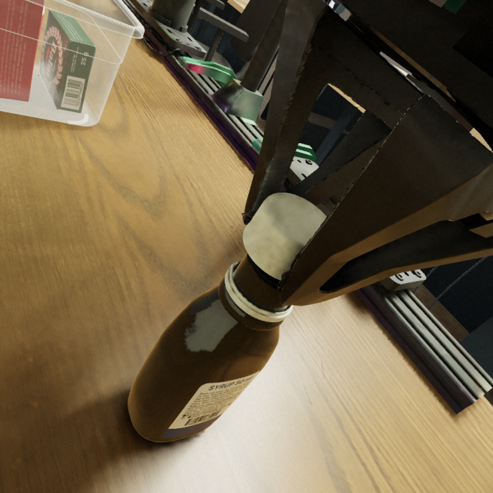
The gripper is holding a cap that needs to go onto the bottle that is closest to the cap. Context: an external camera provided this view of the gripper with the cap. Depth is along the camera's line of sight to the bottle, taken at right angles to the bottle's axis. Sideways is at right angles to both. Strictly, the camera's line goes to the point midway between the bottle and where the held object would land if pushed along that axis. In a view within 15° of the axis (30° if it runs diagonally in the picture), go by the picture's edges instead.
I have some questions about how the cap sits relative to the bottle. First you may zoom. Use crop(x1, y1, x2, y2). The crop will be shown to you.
crop(200, 210, 330, 340)
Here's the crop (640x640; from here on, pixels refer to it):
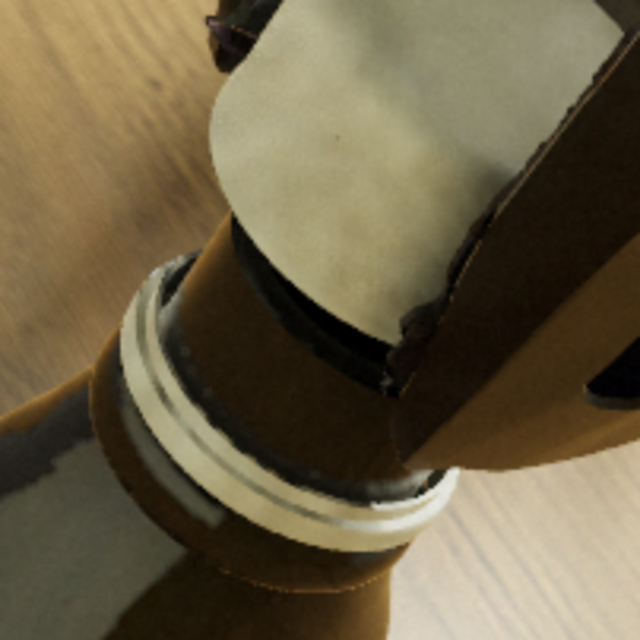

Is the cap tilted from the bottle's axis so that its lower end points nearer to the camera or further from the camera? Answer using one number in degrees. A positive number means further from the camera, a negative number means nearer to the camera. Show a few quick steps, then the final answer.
If it were straight, the cap would be seen about 60° from end-on
It's seen about 53° from end-on
Its tail end leans 60 - 53 = 7° nearer to the camera, so its lower end points further from the camera
Answer: 7

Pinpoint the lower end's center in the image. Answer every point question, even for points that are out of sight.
(391, 198)

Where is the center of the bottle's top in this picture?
(378, 280)

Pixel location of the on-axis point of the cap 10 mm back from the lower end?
(460, 108)

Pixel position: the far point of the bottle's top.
(424, 215)

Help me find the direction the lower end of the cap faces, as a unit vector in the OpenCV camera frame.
[-0.43, 0.65, 0.63]

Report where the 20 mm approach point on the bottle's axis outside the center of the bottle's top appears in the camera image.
(524, 84)

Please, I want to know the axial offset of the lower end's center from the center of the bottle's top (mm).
6.4

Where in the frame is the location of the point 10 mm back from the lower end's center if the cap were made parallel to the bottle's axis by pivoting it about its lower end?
(463, 99)

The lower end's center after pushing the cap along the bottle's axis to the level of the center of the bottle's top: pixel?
(347, 258)
